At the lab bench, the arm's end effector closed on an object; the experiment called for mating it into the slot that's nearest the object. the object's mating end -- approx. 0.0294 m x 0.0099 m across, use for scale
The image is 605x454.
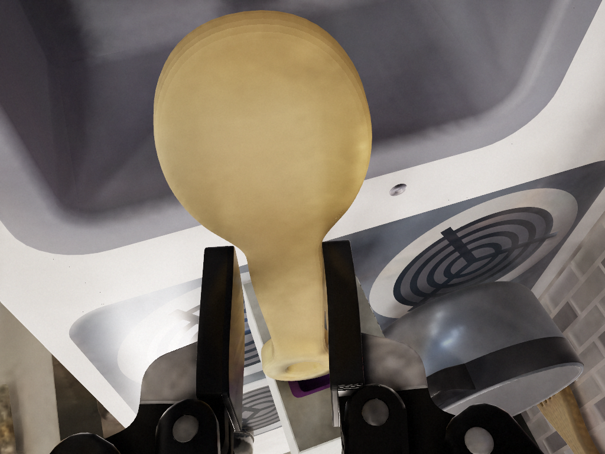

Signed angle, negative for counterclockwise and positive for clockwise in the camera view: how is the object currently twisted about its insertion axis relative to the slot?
12.3°
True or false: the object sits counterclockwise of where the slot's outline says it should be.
False.
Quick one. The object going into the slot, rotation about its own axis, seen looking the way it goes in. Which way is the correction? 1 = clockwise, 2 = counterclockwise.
2
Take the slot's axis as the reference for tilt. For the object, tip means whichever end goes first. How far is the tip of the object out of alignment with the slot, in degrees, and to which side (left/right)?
3.7 degrees, right
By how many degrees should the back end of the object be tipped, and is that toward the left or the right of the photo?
3.7°, toward the right.
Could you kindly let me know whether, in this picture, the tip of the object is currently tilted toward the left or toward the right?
The tip is tilted toward the right.
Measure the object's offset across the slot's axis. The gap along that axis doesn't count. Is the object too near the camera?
Yes
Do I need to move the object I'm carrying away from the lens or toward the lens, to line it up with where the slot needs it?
I need to move it away from the lens.
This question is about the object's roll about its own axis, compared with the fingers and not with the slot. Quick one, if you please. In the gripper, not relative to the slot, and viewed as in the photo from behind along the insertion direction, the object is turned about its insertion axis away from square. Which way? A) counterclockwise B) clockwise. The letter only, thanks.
A
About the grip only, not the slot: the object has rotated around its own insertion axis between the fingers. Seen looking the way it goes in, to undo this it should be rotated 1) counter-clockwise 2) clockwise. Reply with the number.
2
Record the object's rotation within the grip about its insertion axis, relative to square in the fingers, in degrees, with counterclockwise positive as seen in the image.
+3.9°
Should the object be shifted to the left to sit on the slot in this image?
No
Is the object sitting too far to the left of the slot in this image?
Yes
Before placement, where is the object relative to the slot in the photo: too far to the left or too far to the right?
It's too far to the left.
